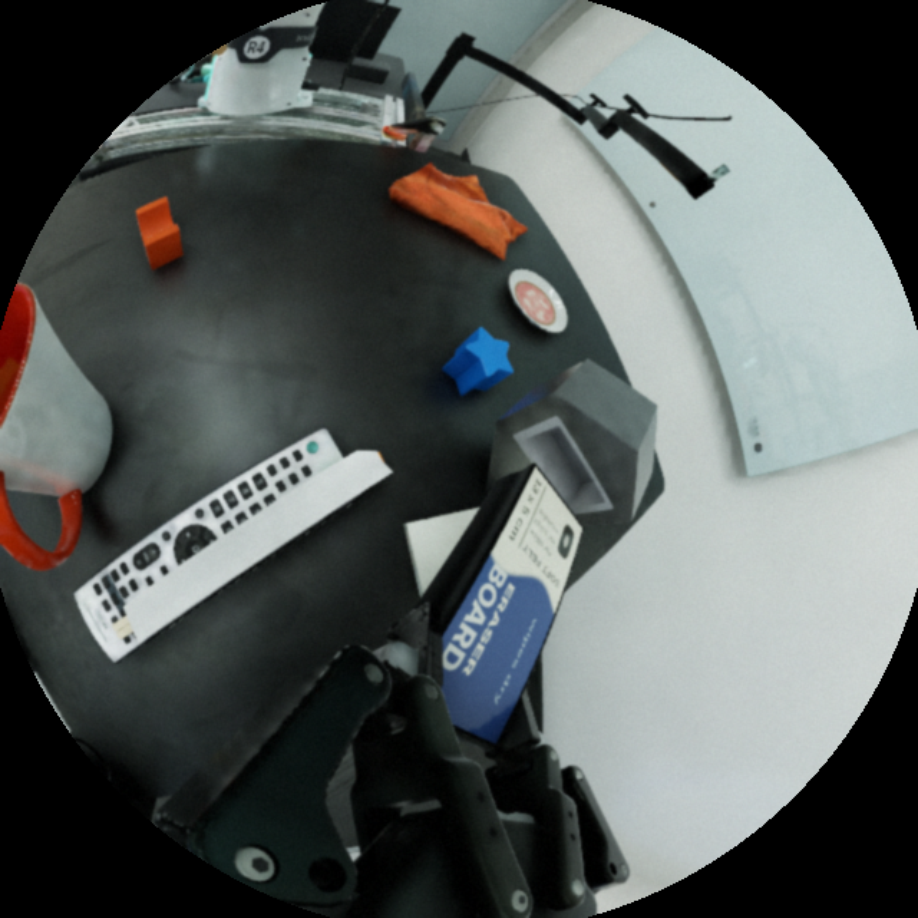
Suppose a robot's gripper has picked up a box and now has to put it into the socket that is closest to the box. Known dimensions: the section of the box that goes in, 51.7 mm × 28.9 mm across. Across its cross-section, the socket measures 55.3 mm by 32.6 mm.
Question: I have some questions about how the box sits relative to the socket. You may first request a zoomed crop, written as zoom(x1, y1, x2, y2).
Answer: zoom(200, 300, 680, 780)
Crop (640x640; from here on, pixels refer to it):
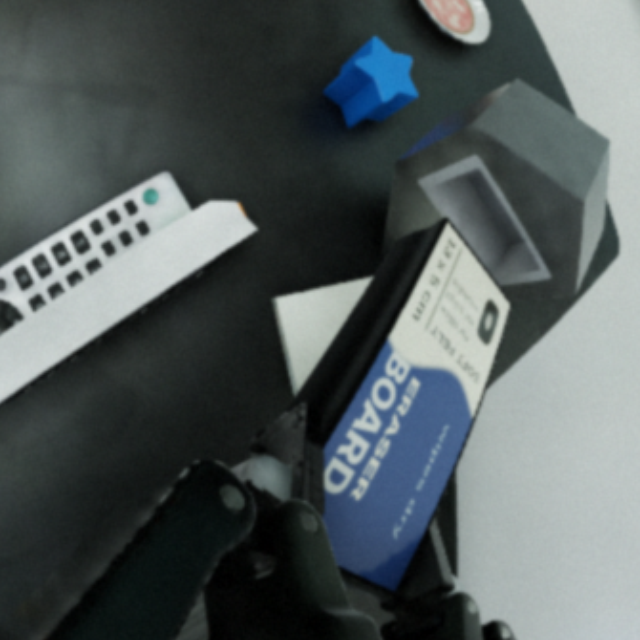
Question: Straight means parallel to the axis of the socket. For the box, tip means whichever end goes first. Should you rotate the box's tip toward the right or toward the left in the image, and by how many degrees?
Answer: Toward the right, 10°
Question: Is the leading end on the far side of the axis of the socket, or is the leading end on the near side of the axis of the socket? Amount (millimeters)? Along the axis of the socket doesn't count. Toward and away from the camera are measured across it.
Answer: 6.4 mm to the far side
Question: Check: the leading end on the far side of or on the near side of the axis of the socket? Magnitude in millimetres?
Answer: 6.4 mm to the far side
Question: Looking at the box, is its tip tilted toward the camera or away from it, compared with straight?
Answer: away
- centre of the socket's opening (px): (484, 228)
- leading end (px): (456, 271)
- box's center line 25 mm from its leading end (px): (437, 313)
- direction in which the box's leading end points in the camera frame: [0.45, -0.57, 0.69]
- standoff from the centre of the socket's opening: 23.6 mm
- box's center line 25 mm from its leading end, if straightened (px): (424, 312)
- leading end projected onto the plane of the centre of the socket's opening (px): (481, 237)
